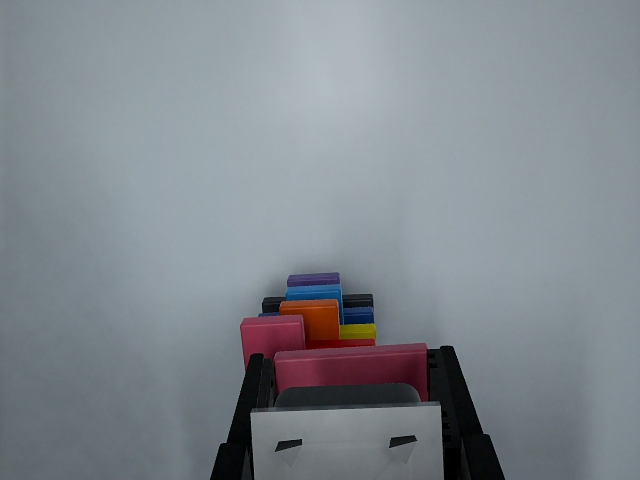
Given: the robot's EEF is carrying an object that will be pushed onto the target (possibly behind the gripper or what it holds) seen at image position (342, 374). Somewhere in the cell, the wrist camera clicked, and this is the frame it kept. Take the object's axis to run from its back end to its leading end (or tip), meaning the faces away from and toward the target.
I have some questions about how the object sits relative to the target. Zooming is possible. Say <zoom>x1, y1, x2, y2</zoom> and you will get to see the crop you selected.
<zoom>210, 260, 430, 480</zoom>
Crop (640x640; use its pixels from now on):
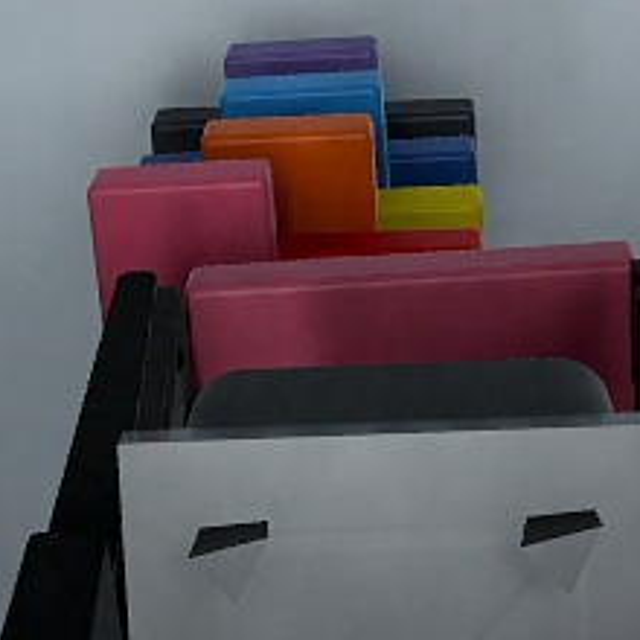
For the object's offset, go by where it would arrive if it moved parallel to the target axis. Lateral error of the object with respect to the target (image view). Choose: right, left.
Right
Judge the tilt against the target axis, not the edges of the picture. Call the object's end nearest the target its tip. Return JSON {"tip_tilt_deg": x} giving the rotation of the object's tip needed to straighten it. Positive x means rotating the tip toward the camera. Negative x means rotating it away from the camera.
{"tip_tilt_deg": 4}
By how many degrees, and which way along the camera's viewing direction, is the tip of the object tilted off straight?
4° away from the camera
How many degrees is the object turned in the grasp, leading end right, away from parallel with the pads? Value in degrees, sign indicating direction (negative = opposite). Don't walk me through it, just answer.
0
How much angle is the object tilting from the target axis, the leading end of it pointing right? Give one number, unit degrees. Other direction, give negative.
-1
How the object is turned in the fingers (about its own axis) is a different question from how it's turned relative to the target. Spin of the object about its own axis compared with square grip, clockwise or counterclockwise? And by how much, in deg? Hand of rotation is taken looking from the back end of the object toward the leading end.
1° counterclockwise
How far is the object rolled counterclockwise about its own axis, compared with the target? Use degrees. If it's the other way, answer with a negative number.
2
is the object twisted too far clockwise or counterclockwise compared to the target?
counterclockwise
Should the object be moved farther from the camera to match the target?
Yes
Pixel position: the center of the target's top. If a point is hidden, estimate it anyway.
(385, 333)
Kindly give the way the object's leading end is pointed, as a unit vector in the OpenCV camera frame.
[0.04, -0.19, 0.98]
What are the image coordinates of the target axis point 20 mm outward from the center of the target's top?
(381, 419)
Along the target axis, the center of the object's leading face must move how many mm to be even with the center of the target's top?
27 mm
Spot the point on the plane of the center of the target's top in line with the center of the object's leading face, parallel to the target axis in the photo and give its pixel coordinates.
(417, 236)
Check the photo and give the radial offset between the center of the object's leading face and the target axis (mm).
12
